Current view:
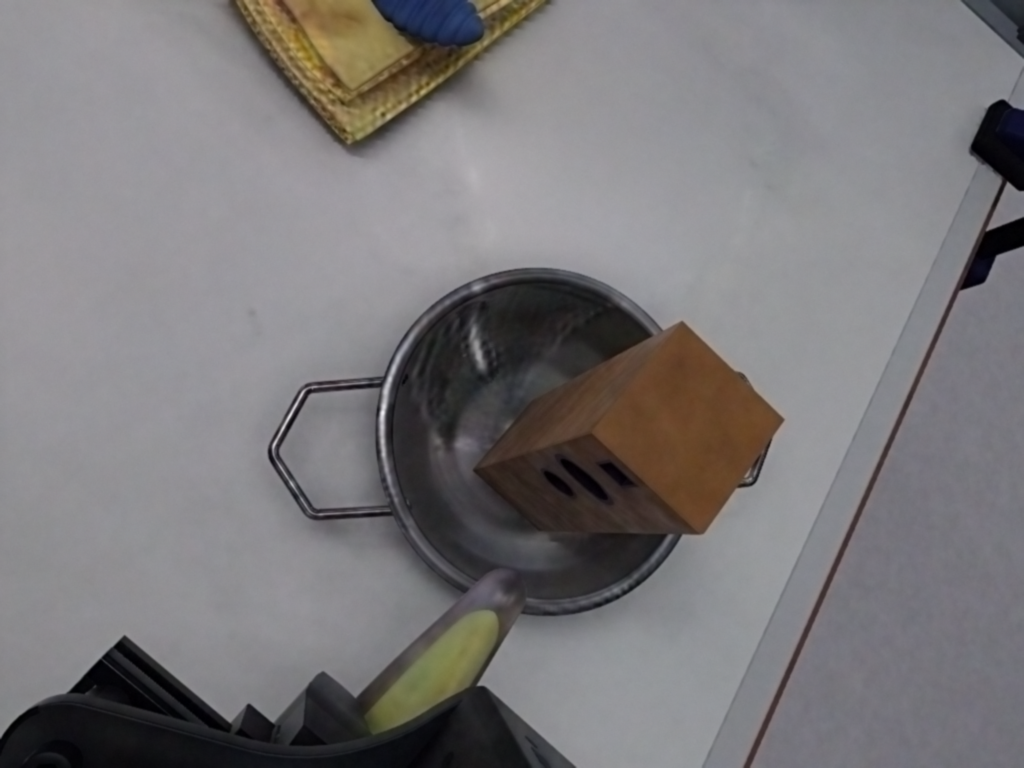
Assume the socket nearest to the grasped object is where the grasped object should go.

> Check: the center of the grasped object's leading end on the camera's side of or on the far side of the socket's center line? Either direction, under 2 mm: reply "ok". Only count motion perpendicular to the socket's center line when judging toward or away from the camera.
Far side
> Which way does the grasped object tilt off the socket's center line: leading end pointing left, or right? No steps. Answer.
Right
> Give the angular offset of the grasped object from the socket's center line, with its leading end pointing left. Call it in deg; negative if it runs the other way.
-3
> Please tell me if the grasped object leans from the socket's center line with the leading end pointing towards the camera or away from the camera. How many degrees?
Towards, 4 deg
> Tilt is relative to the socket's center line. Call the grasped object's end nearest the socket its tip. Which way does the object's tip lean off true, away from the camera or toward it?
Toward
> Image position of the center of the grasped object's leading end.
[519, 573]
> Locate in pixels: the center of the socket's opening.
[584, 479]
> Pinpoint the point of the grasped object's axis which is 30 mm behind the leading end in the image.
[420, 687]
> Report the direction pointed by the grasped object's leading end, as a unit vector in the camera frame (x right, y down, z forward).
[0.67, -0.70, 0.24]
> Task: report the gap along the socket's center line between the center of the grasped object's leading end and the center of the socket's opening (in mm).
24 mm
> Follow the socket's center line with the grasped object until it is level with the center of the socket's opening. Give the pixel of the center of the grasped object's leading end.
[588, 487]
